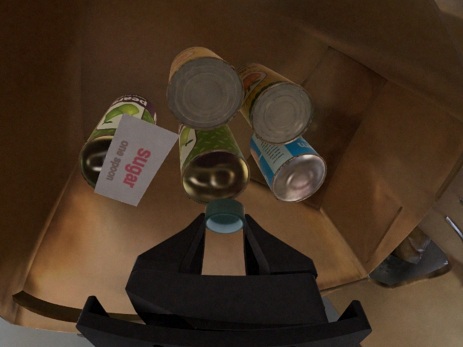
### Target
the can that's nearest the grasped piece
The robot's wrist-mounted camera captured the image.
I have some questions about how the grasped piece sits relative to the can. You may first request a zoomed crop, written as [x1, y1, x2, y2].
[150, 120, 280, 250]
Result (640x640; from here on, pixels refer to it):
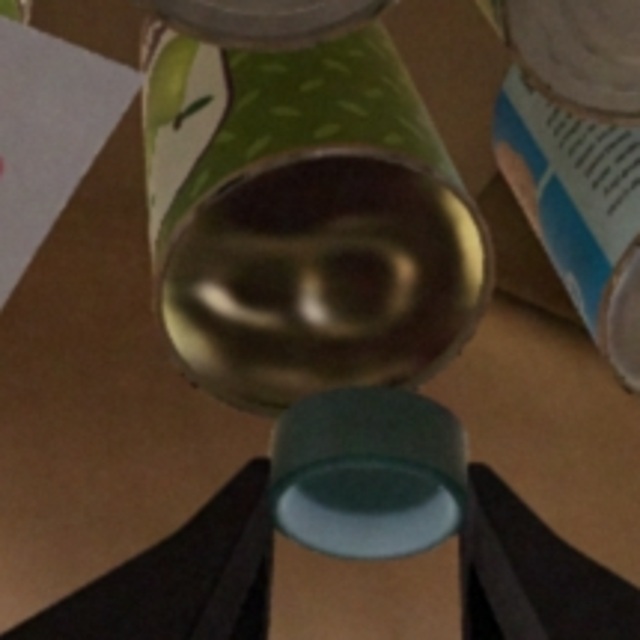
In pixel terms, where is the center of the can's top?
(325, 292)
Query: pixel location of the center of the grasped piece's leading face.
(369, 445)
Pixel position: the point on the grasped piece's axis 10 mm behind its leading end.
(368, 505)
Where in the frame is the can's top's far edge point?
(356, 403)
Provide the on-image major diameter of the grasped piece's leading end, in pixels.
198
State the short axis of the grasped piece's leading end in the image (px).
111
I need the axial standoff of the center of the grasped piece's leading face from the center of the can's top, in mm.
35.3
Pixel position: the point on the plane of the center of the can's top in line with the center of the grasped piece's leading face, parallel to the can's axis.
(327, 293)
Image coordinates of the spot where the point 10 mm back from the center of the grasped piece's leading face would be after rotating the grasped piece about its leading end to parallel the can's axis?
(383, 497)
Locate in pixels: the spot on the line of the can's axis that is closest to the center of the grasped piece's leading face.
(367, 443)
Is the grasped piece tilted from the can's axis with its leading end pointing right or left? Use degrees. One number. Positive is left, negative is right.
-13.7
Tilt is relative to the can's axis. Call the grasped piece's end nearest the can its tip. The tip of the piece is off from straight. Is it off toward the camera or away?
toward
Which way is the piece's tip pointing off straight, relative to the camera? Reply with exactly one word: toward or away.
toward
